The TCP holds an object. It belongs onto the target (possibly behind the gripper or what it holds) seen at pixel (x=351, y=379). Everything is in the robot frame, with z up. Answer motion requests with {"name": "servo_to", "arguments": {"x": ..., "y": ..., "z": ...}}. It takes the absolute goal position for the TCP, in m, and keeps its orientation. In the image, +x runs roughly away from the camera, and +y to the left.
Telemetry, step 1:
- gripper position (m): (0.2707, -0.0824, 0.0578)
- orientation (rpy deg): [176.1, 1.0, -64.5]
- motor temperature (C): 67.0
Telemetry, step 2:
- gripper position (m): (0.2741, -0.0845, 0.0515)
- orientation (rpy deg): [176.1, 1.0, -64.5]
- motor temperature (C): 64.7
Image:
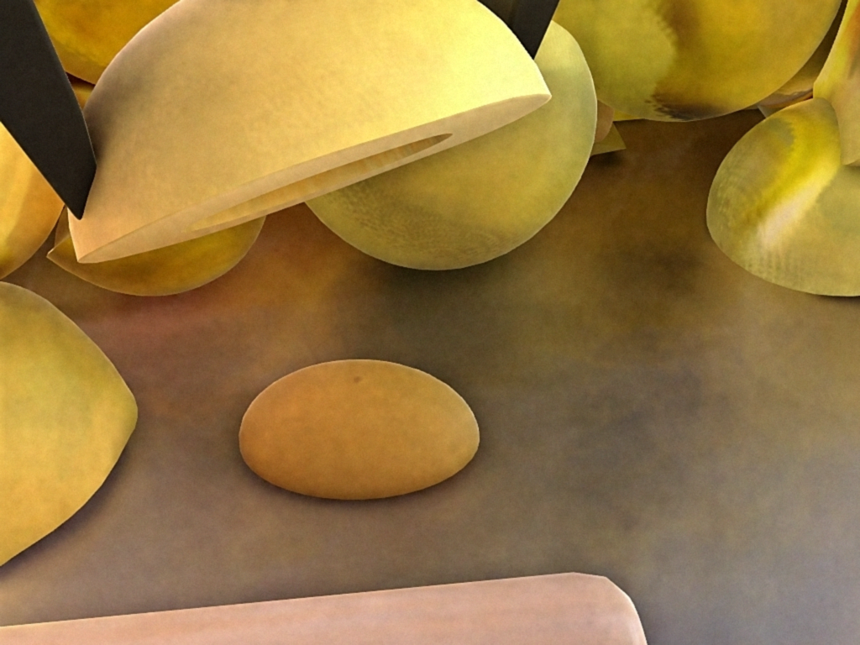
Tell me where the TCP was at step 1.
(0.2707, -0.0824, 0.0578)
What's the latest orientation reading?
[176.1, 1.0, -64.5]
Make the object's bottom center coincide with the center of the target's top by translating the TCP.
{"name": "servo_to", "arguments": {"x": 0.2709, "y": -0.0853, "z": 0.0177}}
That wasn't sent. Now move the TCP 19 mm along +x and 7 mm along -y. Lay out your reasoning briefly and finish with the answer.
Now at (0.2741, -0.0845, 0.0515)
Move by (0.0190, -0.0070, 0.0000)
x: 0.2741 + 0.0190 = 0.2931
y: -0.0845 - 0.0070 = -0.0915
z: 0.0515 + 0.0000 = 0.0515
Answer: {"name": "servo_to", "arguments": {"x": 0.2931, "y": -0.0915, "z": 0.0515}}
